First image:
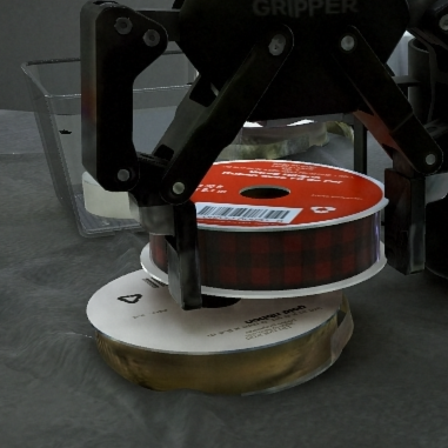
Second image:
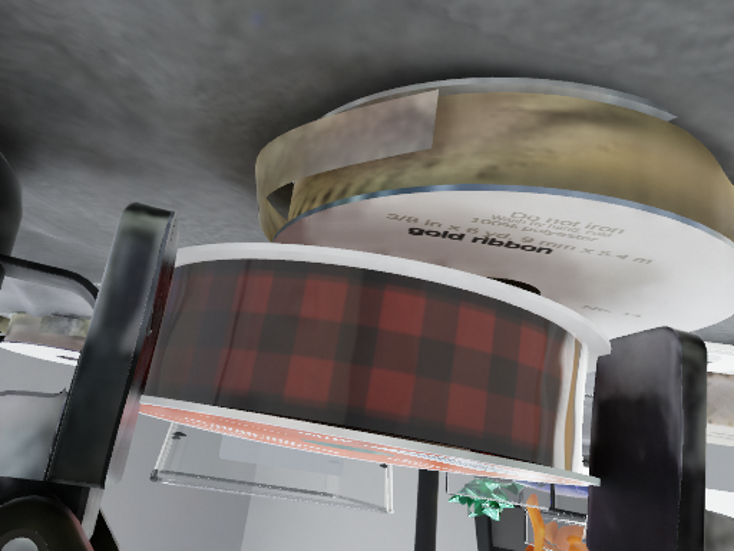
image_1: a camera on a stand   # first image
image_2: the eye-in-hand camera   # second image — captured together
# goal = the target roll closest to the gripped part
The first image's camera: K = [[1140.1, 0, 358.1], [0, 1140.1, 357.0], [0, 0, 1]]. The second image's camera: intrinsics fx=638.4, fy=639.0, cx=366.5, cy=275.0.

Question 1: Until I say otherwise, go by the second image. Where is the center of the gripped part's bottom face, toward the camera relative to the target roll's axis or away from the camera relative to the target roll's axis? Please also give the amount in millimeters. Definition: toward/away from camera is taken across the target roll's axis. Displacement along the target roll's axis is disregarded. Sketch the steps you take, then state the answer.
The second image: leading end at (369, 328), target roll at (428, 283)
The first image: leading end at (265, 254), target roll at (249, 289)
Let g be the gap along the axis, d the offset away from the second image's camera, and s the offset to the right in the second image
s ≈ -11.7 mm
In the second image it looks 11.4 mm out along the axis: 0.95 g + 0.3 d + 0.01 s = 11.4
In the first image it looks 7.4 mm across the axis (right is positive): -0.57 d - 0.82 s = 7.4
Solving: g = 10.9 mm, d = 3.8 mm
Final answer: Away, 3.8 mm

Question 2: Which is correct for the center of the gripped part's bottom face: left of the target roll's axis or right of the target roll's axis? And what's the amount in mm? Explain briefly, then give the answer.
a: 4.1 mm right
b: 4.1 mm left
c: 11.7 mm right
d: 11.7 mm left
Leading end at (369, 328), target roll at (428, 283)
Gap along the axis ≈ 11.0 mm
Pushed straight on, it lands at (375, 281)
Its miss has a component of 52.7 px left
Scale that way ≈ 4.5 px/mm
Offset = 52.7 / 4.5 = 11.7 mm
Final answer: d

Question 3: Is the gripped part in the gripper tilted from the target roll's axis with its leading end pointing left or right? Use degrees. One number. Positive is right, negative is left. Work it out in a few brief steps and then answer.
Leading end at (369, 328)
20 mm back along its center line: (354, 420)
If it were straight, that would be at (355, 420)
The difference has a component of 2.0 px left
At about 4.73 px/mm, that's 2.0 / 4.73 = 0.4 mm
Its back end leans asin(0.4 / 20) = 1° that way, so its leading end points right
Final answer: 1

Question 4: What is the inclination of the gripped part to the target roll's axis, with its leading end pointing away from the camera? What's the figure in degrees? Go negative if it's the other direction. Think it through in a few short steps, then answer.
If it were straight, the gripped part would be seen about 77° from end-on
It's seen about 77° from end-on
Its back end leans 77 - 77 = 0°
Final answer: 0
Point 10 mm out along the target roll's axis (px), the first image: (247, 265)
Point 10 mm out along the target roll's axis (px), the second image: (423, 327)
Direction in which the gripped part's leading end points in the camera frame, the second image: [0.16, -0.94, 0.30]
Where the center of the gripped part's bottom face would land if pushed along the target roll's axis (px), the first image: (266, 279)

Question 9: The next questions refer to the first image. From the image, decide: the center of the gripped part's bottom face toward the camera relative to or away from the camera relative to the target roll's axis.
Away

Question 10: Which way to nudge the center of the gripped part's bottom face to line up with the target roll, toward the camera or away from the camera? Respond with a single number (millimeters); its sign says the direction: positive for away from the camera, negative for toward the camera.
-9.9
